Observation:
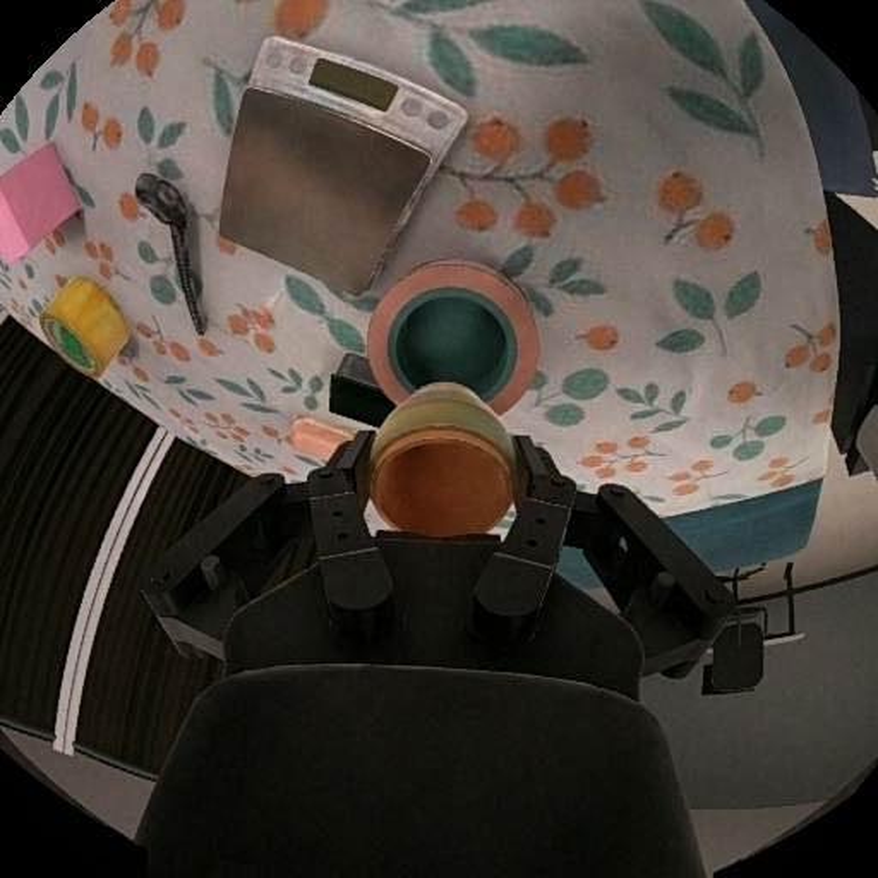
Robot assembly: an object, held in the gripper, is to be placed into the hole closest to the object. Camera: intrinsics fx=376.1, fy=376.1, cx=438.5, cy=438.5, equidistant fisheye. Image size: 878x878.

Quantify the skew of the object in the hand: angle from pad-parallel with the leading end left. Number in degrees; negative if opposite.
0
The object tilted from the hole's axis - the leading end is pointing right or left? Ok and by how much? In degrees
left, 5 deg
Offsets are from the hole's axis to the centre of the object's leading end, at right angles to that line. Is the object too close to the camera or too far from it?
Too far
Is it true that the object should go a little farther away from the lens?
No
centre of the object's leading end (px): x=444, y=419
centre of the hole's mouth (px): x=451, y=351
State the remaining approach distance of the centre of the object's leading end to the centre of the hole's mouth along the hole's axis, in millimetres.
Unclear from this far: about 22 to 43 mm. A closer look would settle it.
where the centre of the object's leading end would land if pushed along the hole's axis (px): x=450, y=395
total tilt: 5 deg
